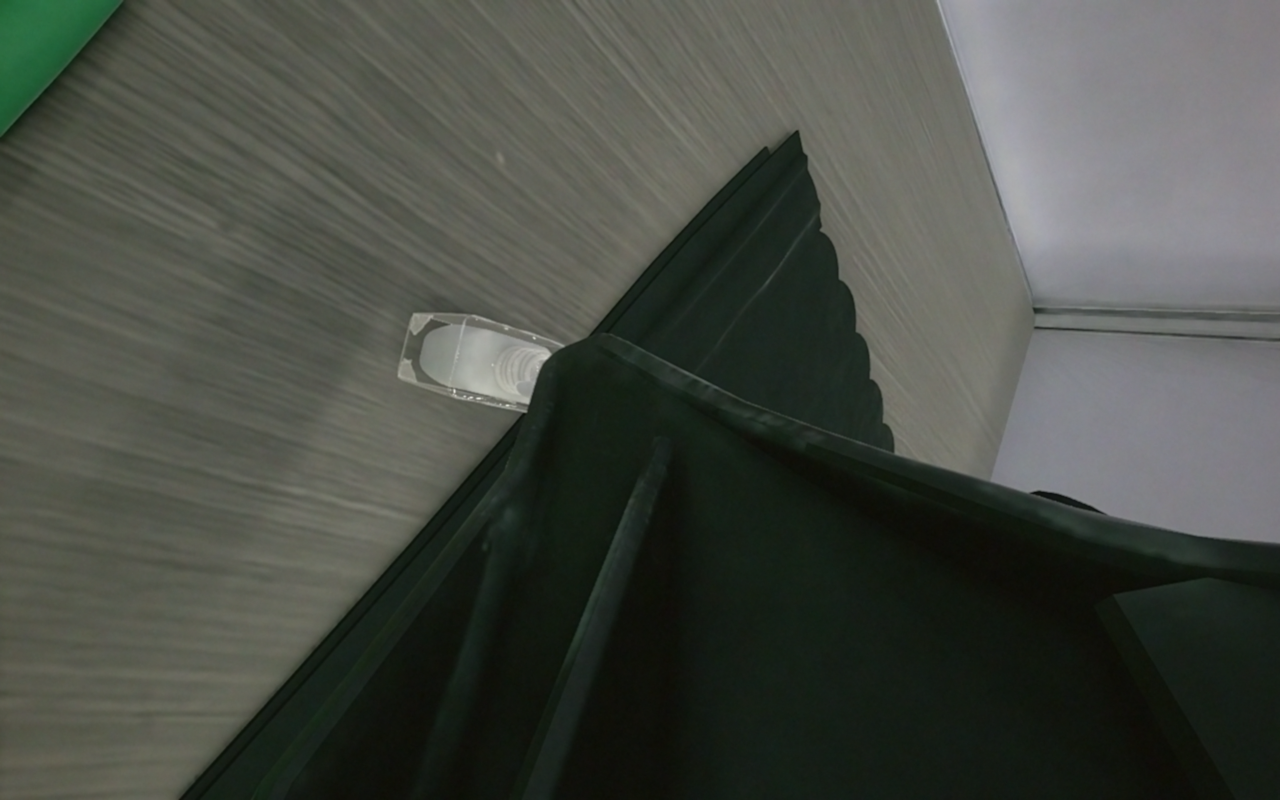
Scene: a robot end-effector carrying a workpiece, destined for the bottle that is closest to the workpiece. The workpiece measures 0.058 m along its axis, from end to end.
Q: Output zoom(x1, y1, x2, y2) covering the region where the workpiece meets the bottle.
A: zoom(450, 330, 570, 450)
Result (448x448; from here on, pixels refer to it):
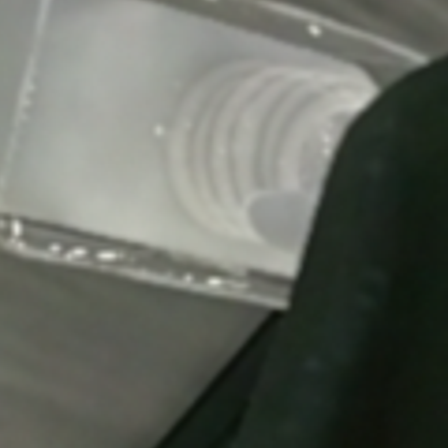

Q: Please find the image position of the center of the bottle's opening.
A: [350, 168]

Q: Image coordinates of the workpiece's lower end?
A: [260, 206]

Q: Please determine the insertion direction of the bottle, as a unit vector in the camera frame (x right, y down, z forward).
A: [-0.70, -0.14, 0.70]

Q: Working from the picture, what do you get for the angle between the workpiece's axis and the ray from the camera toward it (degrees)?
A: 32

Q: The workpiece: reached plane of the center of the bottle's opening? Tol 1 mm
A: yes

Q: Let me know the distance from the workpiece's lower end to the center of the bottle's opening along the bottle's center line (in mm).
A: 1

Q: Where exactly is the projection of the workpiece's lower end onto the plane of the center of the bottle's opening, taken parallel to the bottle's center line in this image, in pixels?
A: [254, 205]

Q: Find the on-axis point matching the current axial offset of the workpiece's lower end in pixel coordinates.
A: [355, 169]

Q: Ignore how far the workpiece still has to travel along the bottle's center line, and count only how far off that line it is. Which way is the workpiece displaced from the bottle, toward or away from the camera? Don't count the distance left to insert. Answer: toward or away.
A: toward

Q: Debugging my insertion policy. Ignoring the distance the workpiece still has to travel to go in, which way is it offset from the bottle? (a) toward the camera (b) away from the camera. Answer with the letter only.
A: a

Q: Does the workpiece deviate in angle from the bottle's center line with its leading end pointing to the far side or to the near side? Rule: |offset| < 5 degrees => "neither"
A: neither

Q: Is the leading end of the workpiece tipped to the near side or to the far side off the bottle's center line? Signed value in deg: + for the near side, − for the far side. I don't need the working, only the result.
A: -2

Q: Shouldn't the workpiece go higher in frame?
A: Yes

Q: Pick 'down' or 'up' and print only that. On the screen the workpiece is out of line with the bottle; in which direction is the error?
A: down

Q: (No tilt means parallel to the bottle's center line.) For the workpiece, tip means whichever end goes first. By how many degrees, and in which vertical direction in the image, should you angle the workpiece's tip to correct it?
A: 6° down

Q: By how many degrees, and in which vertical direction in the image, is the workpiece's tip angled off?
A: 6° up
